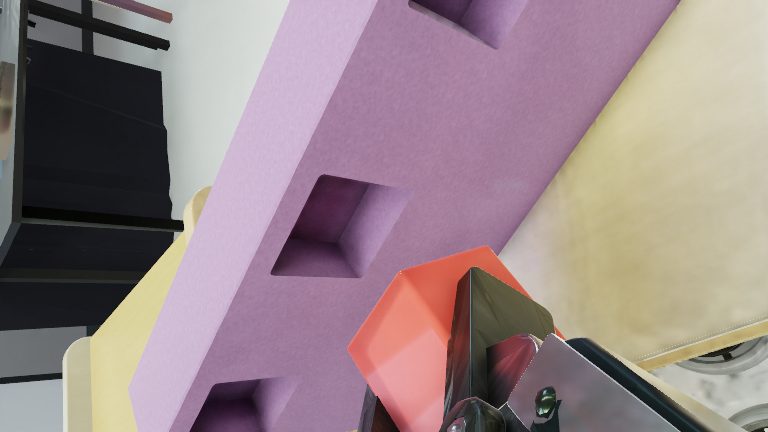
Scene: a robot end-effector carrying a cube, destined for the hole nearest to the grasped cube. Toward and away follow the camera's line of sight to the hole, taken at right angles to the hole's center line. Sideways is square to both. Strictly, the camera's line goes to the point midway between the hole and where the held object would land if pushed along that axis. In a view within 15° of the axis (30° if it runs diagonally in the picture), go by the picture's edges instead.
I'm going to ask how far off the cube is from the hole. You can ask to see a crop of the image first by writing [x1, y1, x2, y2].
[240, 30, 600, 390]
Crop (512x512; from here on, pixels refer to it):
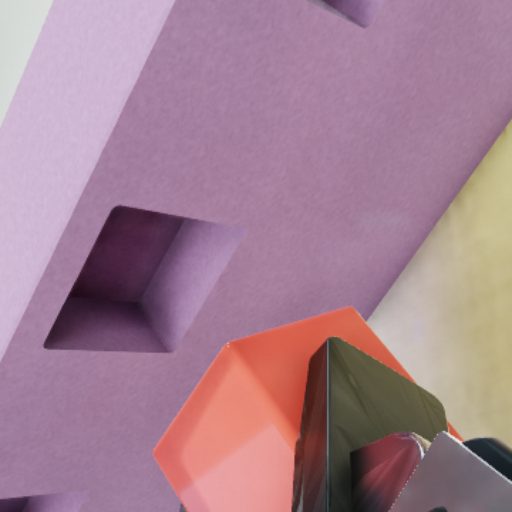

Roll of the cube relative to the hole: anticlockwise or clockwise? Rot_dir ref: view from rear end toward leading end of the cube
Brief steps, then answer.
Across its leading end, its midline runs from (182, 400) to (309, 357)
Matched to the hole, that would run from (191, 389) to (300, 367)
So it's rolled about 11° anticlockwise
Answer: Anticlockwise

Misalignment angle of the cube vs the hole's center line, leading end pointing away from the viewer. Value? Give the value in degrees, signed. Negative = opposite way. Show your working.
Leading end at (250, 377)
10 mm back along its center line: (286, 427)
If it were straight, that would be at (284, 422)
The difference has a component of 6.6 px away from the viewer
At about 2.95 px/mm, that's 6.6 / 2.95 = 2.2 mm
Its rear end leans asin(2.2 / 10) = 13° that way, so its leading end points toward the viewer
Answer: -13

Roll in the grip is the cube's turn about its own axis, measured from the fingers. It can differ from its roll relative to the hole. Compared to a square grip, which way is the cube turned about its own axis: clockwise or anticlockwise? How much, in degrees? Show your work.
Across its leading end, its midline runs from (182, 400) to (309, 357)
Square in the fingers, that would run from (190, 390) to (301, 366)
So it's rolled about 10° anticlockwise
Answer: Anticlockwise, 10°

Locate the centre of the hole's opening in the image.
(147, 287)

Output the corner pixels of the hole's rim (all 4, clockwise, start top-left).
(114, 204), (248, 228), (173, 353), (40, 349)

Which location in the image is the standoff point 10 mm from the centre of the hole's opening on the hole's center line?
(171, 322)

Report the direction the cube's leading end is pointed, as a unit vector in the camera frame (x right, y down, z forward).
[-0.54, -0.72, 0.45]

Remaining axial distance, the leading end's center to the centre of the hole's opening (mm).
28.5 mm

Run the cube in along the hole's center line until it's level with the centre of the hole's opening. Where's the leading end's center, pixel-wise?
(170, 270)

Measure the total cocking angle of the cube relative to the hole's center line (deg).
13°
